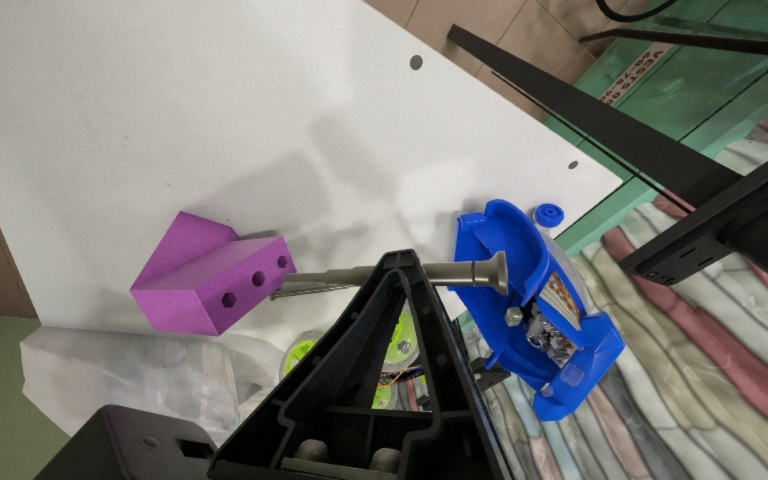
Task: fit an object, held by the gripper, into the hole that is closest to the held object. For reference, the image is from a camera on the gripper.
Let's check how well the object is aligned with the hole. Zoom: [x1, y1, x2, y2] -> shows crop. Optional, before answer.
[230, 240, 350, 360]
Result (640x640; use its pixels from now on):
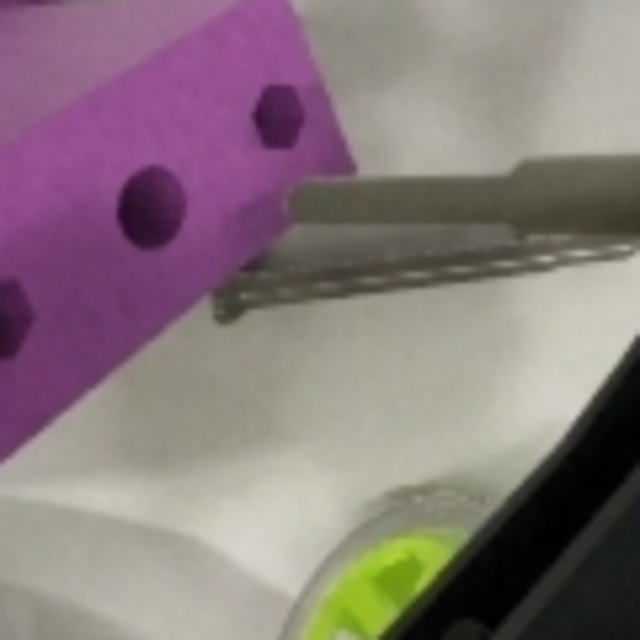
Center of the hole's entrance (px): (152, 207)
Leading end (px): (280, 203)
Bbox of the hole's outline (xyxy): [117, 166, 185, 249]
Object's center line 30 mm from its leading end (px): (538, 197)
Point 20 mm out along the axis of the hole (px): (297, 203)
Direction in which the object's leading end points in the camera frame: [-0.90, 0.08, 0.43]
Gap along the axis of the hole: 22.7 mm
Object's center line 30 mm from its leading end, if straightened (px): (540, 195)
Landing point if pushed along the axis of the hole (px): (112, 208)
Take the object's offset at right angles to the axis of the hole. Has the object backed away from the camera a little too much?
No
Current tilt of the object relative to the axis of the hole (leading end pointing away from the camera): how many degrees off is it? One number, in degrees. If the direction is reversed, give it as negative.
1
